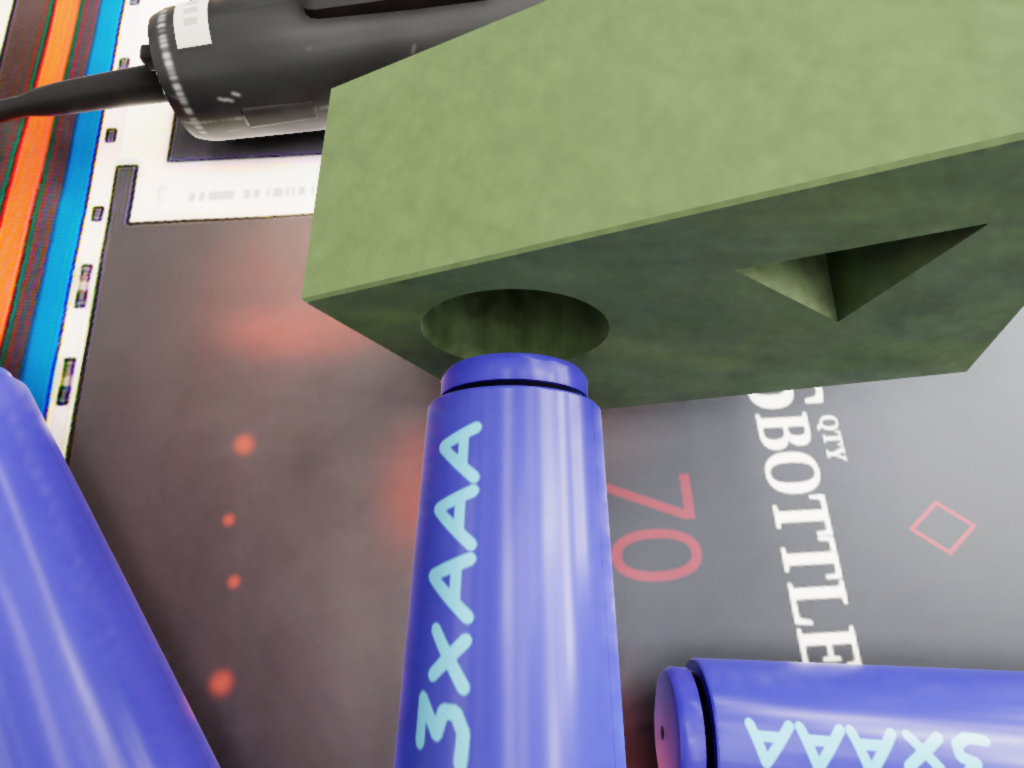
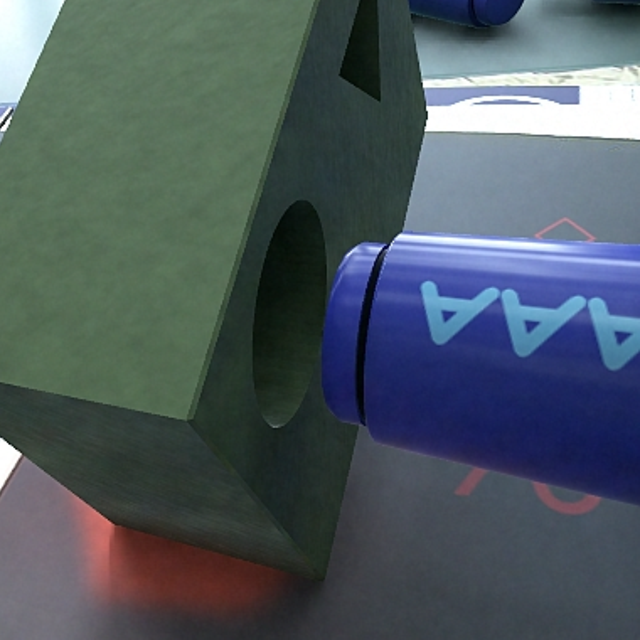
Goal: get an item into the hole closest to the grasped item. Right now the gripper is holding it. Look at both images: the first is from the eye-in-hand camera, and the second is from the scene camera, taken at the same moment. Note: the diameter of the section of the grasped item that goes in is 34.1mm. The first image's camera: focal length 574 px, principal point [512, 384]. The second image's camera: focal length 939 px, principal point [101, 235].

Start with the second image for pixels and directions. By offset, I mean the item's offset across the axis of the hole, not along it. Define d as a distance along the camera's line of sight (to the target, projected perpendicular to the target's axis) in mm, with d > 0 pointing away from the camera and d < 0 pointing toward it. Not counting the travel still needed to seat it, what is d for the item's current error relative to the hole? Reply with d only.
1.3

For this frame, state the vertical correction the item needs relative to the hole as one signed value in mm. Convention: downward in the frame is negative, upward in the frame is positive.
+1.5 mm

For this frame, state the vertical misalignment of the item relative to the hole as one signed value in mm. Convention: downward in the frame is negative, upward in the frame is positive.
-1.5 mm

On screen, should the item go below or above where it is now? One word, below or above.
above
